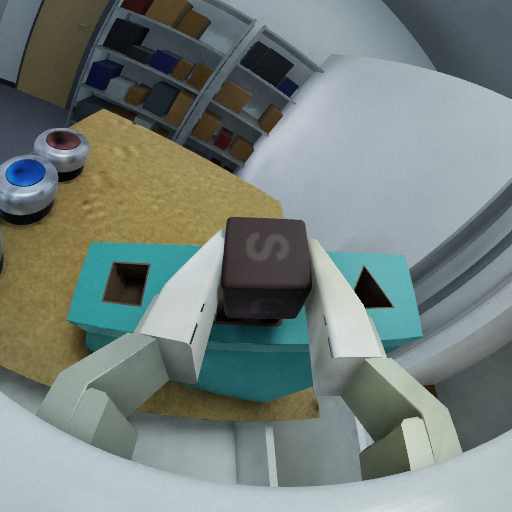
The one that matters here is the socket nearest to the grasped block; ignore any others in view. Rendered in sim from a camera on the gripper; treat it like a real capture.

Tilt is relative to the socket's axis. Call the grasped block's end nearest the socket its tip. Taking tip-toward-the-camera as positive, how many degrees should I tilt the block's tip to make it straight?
-3 degrees
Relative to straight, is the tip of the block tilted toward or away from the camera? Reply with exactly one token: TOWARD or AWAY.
TOWARD
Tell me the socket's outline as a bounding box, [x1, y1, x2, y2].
[210, 260, 279, 323]
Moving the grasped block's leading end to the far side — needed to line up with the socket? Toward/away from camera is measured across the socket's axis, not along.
yes
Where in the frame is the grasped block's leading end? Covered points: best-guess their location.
[261, 287]
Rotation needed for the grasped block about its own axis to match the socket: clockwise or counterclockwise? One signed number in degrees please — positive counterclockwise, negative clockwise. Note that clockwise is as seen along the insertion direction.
-1
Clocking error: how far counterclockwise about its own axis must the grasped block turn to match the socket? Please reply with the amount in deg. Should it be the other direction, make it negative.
-1
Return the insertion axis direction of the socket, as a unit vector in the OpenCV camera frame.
[-0.04, 0.51, 0.86]
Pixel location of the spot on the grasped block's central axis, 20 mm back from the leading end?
[264, 265]
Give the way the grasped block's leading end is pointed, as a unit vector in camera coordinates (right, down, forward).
[-0.05, 0.56, 0.83]
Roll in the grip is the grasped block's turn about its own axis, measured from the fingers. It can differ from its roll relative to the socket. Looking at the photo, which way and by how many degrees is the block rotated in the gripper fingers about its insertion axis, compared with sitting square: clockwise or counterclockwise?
counterclockwise, 5°
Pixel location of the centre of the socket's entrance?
[246, 290]
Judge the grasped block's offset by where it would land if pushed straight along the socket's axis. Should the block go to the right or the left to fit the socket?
It should go to the left.
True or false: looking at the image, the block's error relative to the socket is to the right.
True
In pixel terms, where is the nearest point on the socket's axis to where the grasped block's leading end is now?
[246, 281]
